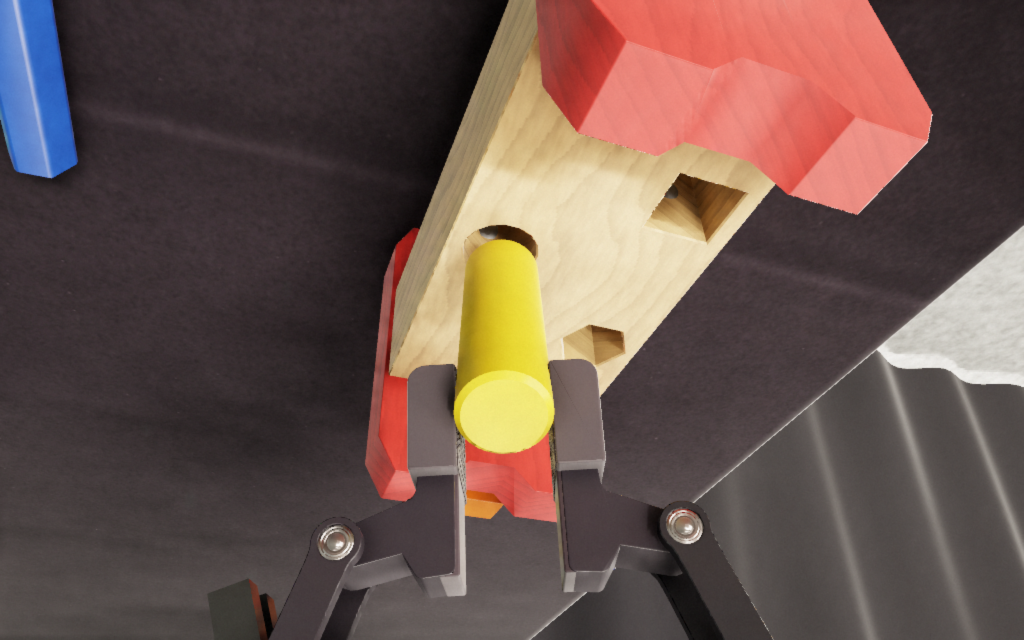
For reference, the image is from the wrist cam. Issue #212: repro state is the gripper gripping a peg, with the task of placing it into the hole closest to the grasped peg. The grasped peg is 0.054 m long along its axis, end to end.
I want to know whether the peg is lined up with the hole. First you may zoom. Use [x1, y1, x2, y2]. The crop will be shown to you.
[250, 180, 650, 580]
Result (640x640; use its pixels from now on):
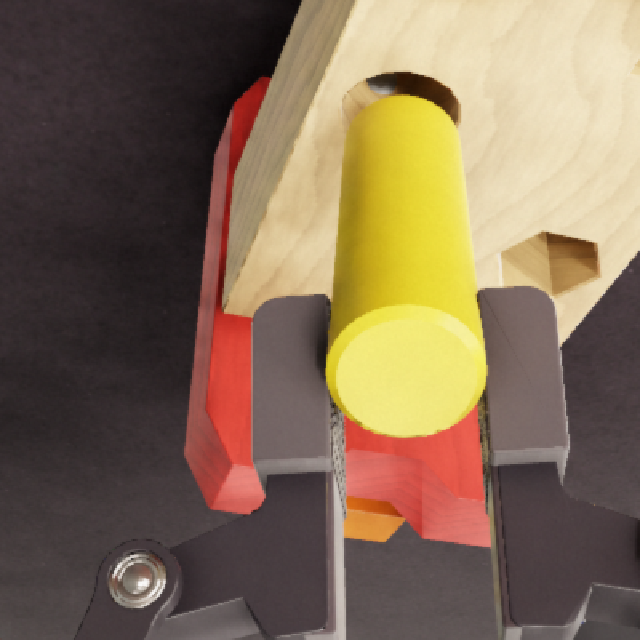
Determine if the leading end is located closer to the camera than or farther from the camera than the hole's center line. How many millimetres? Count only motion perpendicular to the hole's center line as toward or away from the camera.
0 mm
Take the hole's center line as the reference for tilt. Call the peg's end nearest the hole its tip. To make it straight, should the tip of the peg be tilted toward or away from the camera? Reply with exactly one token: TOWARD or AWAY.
TOWARD
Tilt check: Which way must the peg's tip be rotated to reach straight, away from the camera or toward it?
The tip must be rotated 24° toward the camera.
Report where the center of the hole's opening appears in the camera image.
[399, 116]
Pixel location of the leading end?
[402, 146]
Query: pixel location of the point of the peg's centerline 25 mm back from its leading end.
[404, 235]
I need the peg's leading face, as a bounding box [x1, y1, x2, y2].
[344, 92, 460, 198]
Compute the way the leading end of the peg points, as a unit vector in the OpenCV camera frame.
[-0.02, -0.47, 0.88]
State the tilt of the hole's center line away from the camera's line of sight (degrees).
47
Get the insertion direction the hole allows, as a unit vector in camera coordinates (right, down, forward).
[-0.02, -0.78, 0.62]
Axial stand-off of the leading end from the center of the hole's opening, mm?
6 mm
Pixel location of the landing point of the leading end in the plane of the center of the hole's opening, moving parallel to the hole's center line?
[401, 115]
